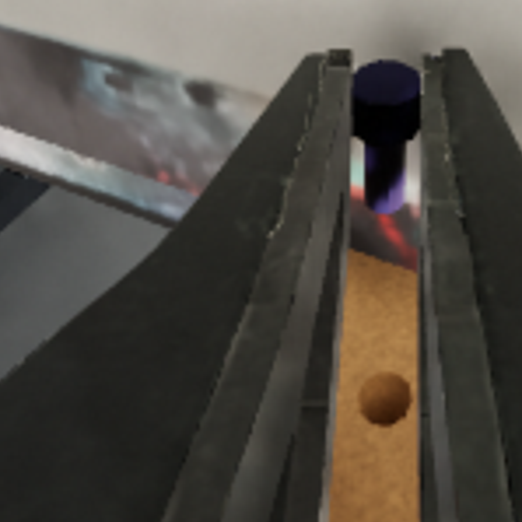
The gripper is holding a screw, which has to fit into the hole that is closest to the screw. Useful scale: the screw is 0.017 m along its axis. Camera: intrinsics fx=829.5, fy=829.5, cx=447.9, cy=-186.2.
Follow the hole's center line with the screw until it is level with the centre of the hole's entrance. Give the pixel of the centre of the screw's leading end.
(385, 369)
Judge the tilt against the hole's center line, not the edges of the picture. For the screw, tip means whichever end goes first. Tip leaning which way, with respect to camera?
Toward the camera.
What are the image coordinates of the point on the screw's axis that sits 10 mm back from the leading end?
(385, 131)
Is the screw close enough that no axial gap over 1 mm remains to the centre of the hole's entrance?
no
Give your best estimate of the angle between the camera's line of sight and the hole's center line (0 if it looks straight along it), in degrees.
34.7°
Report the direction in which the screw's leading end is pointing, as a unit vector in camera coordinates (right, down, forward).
[-0.03, 0.95, 0.30]
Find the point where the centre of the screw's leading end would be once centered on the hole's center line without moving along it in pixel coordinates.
(384, 226)
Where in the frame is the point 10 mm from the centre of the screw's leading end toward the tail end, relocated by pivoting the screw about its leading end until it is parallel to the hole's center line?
(384, 134)
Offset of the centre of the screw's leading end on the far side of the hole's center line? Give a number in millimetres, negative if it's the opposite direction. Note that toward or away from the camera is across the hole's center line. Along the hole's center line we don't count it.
3.7
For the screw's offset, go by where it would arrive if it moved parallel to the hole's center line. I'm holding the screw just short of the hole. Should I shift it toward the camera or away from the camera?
I should shift it toward the camera.
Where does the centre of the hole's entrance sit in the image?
(385, 398)
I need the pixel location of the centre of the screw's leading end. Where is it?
(384, 201)
